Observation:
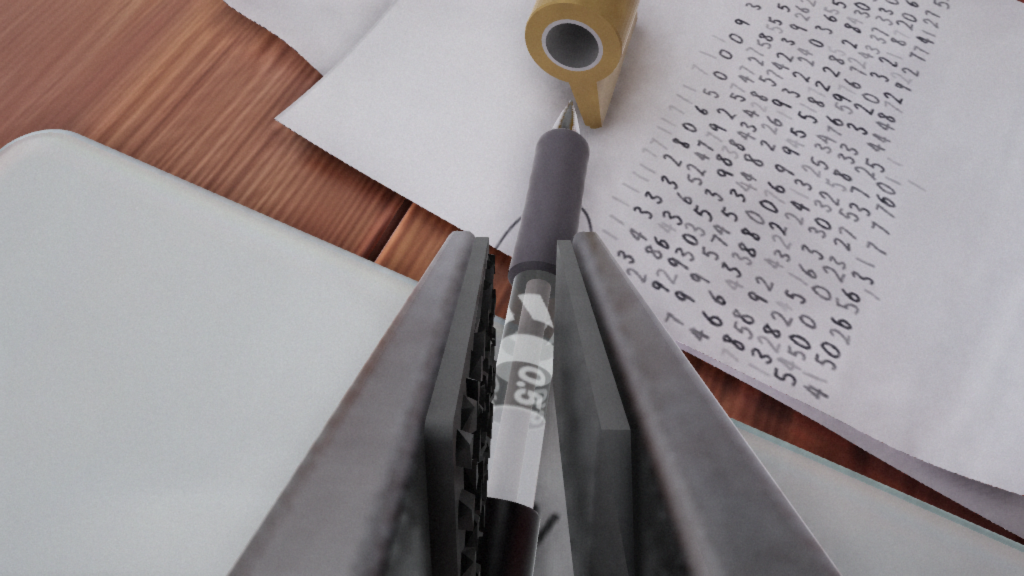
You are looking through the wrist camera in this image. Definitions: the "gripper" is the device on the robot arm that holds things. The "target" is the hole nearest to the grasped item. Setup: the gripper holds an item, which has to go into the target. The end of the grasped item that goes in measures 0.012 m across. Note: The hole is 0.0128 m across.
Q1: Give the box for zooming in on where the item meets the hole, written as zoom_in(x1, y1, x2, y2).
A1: zoom_in(400, 0, 740, 340)
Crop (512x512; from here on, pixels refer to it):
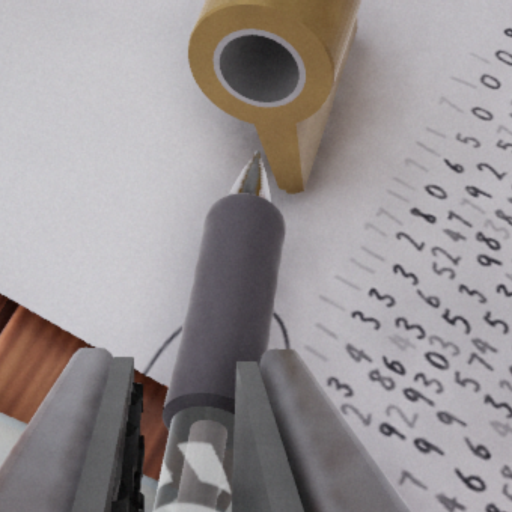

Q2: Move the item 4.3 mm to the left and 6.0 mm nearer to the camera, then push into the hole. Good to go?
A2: Not yet. Swing the item's rear end 6.2 degrees to the left and 12.4 degrees further from the camera, pivoting on its leading end. Then make that move, and push it straight in.
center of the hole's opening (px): (258, 70)
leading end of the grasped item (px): (257, 151)
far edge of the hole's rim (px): (248, 99)
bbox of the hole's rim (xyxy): [219, 34, 299, 102]
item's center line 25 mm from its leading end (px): (237, 264)
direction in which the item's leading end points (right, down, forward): [0.17, -0.82, 0.55]
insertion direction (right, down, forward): [0.31, -0.88, 0.36]
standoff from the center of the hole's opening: 9.6 mm
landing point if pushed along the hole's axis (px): (274, 106)
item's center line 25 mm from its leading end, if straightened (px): (210, 281)
